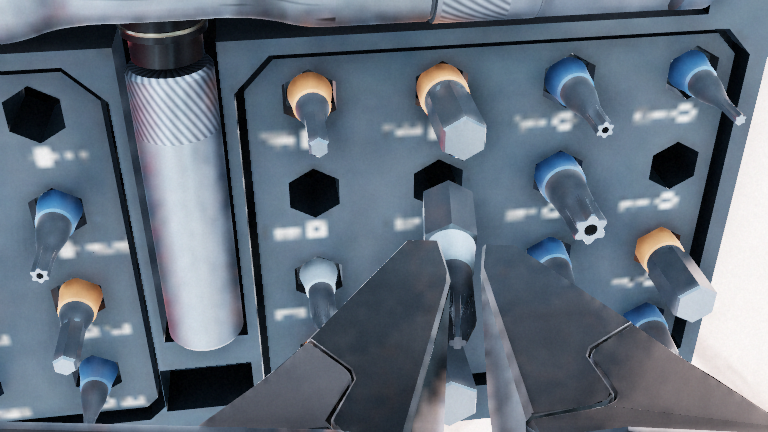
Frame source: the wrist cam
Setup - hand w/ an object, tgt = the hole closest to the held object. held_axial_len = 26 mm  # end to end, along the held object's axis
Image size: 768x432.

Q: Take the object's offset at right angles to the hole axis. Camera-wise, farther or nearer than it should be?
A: Nearer
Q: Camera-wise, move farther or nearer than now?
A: Farther
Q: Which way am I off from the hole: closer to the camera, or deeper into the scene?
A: Closer to the camera.
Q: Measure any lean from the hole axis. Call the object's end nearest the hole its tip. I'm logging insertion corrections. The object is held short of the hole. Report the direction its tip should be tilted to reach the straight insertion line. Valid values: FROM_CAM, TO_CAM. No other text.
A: FROM_CAM
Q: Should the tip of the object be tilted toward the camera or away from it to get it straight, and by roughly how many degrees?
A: Away from the camera, 2°
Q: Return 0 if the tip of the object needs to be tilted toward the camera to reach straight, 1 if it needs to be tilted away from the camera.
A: 1
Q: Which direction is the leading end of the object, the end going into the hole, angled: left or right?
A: right
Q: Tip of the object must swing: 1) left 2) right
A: 1
